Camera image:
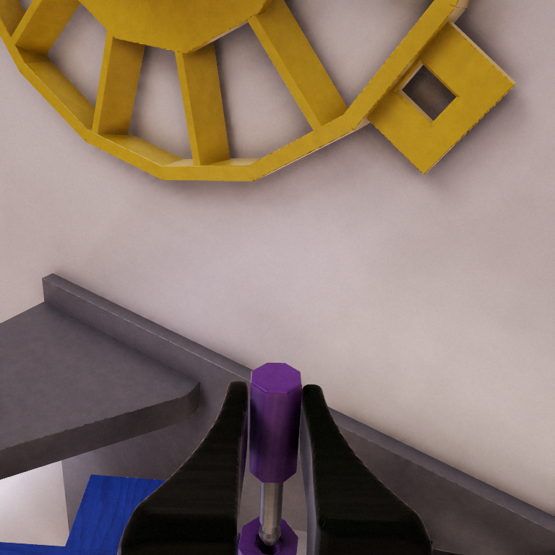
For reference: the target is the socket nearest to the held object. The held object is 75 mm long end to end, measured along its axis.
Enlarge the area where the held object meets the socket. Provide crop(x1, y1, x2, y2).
crop(230, 455, 330, 555)
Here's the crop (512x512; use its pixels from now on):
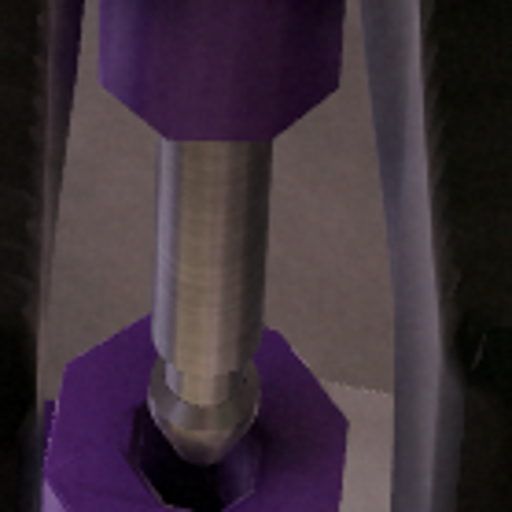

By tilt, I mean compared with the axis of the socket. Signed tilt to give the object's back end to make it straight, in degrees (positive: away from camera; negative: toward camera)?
-2°

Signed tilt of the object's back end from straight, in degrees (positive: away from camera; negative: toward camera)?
+2°

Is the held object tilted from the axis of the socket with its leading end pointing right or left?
Right
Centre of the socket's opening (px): (199, 449)
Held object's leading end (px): (202, 442)
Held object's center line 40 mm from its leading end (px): (219, 29)
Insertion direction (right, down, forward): [-0.13, 0.87, 0.48]
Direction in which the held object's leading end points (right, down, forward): [-0.04, 0.90, 0.43]
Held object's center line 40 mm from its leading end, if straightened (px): (273, 59)
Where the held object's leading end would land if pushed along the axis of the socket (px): (200, 451)
